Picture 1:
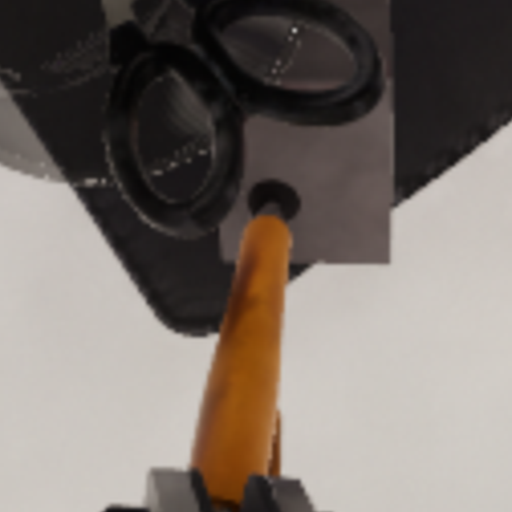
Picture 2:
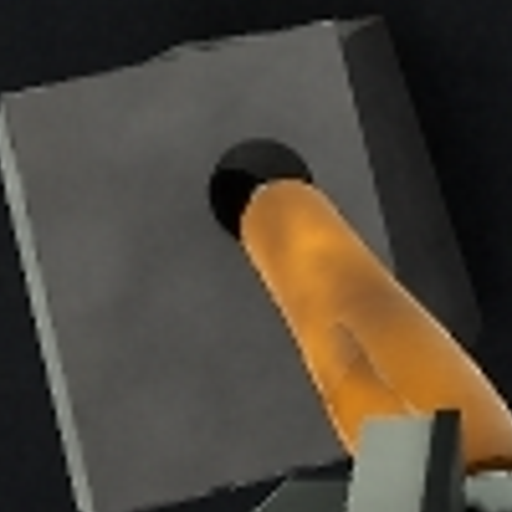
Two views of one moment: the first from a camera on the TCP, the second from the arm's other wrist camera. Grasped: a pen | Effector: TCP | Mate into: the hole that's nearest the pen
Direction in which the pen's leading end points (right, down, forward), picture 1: [0.26, -0.44, 0.86]
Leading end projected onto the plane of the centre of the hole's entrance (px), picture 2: (264, 195)
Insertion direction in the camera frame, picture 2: [-0.12, 0.20, 0.97]
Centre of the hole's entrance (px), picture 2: (261, 192)
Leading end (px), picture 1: (271, 206)
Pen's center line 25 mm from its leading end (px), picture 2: (297, 240)
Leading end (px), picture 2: (266, 194)
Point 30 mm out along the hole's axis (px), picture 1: (261, 290)
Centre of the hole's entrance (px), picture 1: (273, 202)
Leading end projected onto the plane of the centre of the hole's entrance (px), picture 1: (272, 200)
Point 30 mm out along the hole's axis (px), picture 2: (292, 167)
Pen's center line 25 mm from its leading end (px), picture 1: (265, 251)
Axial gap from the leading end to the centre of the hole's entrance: 2.3 mm
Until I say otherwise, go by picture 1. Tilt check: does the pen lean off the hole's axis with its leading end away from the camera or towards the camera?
Away
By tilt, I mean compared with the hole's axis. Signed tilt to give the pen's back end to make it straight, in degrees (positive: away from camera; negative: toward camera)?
+15°
